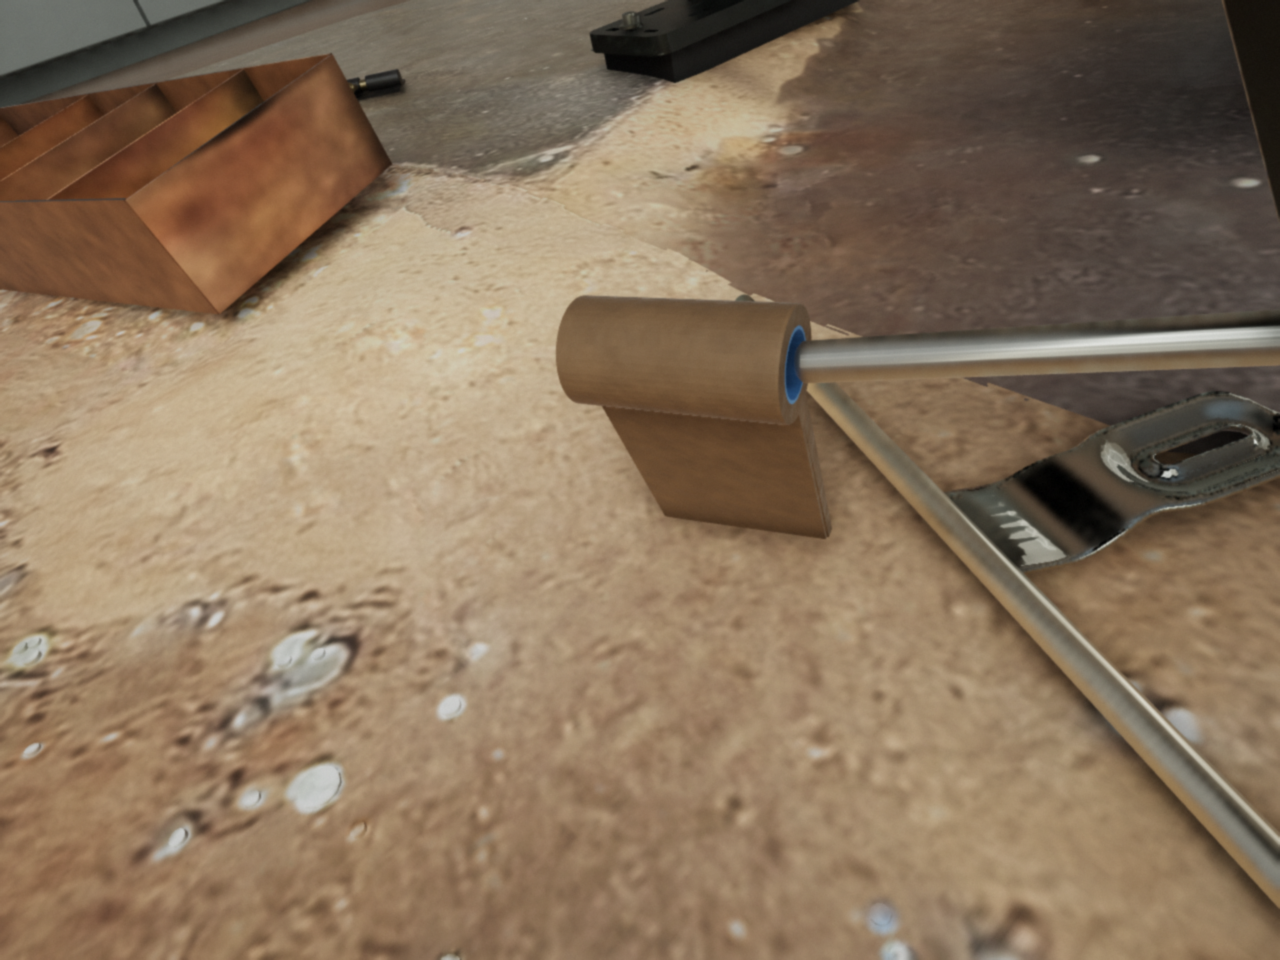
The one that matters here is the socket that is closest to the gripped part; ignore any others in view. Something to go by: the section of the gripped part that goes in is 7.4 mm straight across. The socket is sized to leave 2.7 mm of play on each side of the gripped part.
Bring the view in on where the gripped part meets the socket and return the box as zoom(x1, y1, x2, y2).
zoom(760, 260, 990, 490)
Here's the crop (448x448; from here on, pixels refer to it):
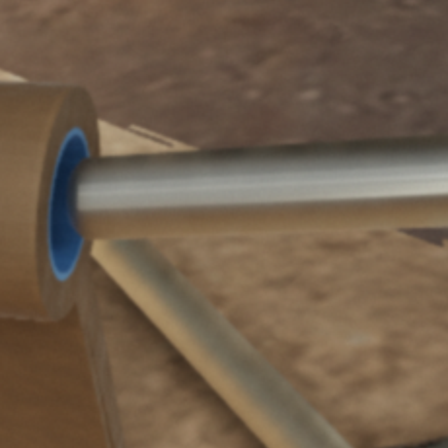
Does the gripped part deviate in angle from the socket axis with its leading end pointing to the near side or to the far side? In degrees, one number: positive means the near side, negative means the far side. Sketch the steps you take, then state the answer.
If it were straight, the gripped part would be seen about 75° from end-on
It's seen about 71° from end-on
Its back end leans 75 - 71 = 4° to the near side, so its leading end points to the far side
So: -4
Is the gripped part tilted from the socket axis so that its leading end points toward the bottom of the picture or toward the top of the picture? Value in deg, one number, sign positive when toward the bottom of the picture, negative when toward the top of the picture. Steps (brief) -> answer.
Leading end at (76, 199)
20 mm back along its center line: (307, 187)
If it were straight, that would be at (308, 215)
The difference has a component of 27.5 px toward the top of the picture
At about 12.09 px/mm, that's 27.5 / 12.09 = 2.3 mm
Its back end leans asin(2.3 / 20) = 7° that way, so its leading end points toward the bottom of the picture
So: +7
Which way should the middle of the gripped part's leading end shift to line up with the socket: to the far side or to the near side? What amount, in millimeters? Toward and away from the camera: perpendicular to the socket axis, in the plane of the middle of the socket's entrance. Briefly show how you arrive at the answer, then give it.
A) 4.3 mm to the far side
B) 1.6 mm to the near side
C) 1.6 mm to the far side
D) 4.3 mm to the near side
Leading end at (76, 199), socket at (70, 204)
Gap along the axis ≈ 1.6 mm
Pushed straight in, it lands at (58, 198)
Its miss has a component of 12.3 px to the near side
Scale that way ≈ 2.88 px/mm
Offset = 12.3 / 2.88 = 4.3 mm
So: A
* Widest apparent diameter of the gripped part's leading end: 83 px
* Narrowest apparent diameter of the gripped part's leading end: 27 px
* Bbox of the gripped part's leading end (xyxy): [62, 158, 89, 240]
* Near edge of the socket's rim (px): (51, 203)
